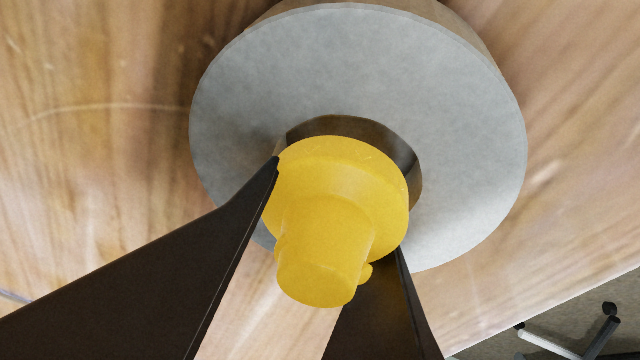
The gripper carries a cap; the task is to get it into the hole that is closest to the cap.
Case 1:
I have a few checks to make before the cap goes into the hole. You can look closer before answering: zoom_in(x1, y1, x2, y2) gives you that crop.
zoom_in(170, 50, 440, 320)
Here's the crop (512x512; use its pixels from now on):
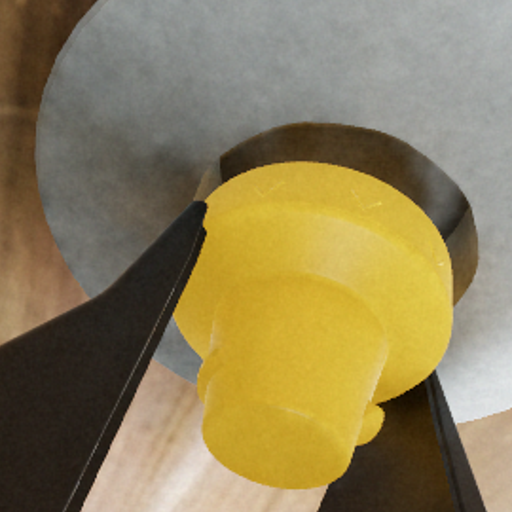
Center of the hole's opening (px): (328, 250)
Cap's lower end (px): (315, 274)
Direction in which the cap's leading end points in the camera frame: [0.19, -0.63, 0.75]
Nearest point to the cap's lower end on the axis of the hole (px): (327, 258)
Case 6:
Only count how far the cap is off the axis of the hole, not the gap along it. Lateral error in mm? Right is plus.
-1 mm
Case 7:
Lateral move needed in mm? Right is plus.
1 mm
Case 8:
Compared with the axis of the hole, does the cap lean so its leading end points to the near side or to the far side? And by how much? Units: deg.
0.0°
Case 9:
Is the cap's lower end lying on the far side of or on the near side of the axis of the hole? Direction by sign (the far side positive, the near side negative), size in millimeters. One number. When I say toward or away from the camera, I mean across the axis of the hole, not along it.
4
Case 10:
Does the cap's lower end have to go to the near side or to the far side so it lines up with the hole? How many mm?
Near side, 4 mm
